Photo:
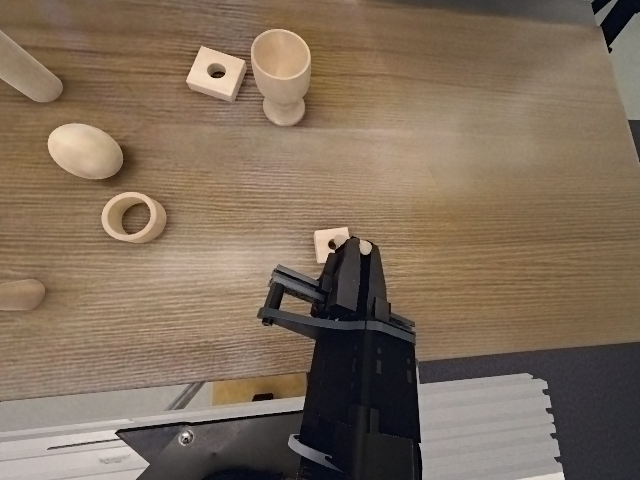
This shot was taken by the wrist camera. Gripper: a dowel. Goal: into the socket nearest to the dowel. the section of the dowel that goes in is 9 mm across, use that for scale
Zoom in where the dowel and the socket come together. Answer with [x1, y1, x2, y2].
[280, 200, 380, 300]
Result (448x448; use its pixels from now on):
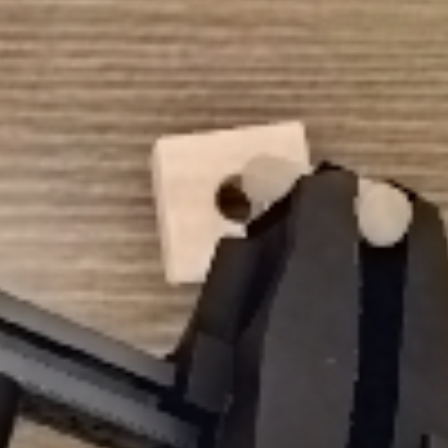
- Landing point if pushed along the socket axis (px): x=258, y=180
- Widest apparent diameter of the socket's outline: 51 px
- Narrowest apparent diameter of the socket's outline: 49 px
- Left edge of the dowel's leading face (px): x=241, y=176
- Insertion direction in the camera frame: [-0.11, 0.16, 0.98]
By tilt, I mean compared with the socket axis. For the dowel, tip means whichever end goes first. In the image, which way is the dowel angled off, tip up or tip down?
Tip up
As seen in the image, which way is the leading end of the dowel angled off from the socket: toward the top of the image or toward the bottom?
top
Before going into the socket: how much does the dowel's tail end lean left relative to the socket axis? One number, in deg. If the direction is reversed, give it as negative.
-9.7
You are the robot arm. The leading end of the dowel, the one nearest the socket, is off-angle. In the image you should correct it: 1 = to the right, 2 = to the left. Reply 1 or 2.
1
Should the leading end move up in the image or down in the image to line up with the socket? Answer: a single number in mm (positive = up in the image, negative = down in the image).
-4
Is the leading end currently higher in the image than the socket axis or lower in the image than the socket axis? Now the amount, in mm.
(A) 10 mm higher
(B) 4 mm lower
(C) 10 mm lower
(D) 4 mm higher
D
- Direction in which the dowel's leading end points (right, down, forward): [-0.28, -0.10, 0.96]
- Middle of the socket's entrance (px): x=240, y=197
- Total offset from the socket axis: 5 mm
